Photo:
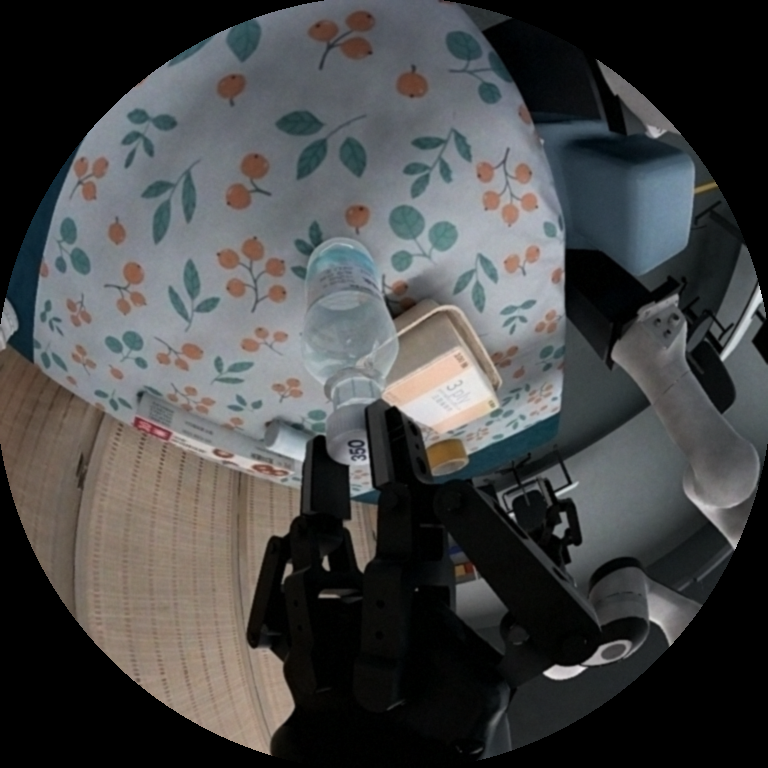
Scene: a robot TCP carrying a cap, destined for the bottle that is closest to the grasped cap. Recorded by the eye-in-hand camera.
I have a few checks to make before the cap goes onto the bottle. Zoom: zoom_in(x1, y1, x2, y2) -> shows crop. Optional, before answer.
zoom_in(310, 360, 410, 460)
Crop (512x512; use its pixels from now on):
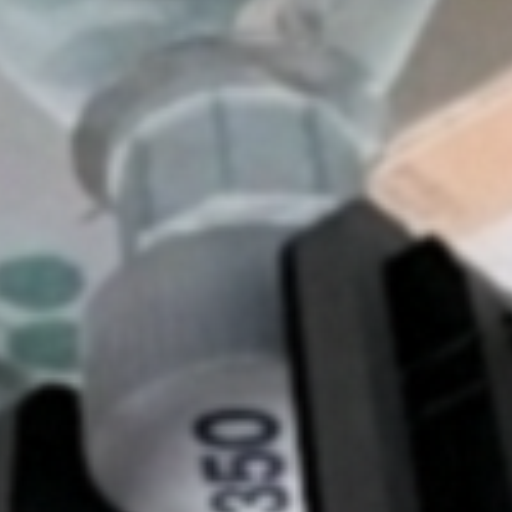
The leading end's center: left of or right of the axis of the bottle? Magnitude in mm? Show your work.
Leading end at (240, 328), bottle at (250, 266)
Gap along the axis ≈ 6.4 mm
Pushed straight on, it lands at (232, 270)
Its miss has a component of 18.7 px left
Scale that way ≈ 10.59 px/mm
Offset = 18.7 / 10.59 = 1.8 mm
Answer: Left, 1.8 mm
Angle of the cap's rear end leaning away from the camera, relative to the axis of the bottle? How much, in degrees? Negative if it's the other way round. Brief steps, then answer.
Leading end at (240, 328)
10 mm back along its center line: (252, 418)
If it were straight, that would be at (254, 425)
The difference has a component of 6.0 px towards the camera
At about 5.08 px/mm, that's 6.0 / 5.08 = 1.2 mm
Its rear end leans asin(1.2 / 10) = 7° that way, so its leading end points away from the camera
Answer: -7
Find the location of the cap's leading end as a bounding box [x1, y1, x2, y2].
[79, 220, 399, 419]
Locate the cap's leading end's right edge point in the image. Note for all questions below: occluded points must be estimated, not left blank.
(399, 306)
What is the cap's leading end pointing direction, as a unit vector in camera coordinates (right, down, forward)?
[-0.17, -0.69, 0.70]
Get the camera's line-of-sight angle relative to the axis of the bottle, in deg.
57°
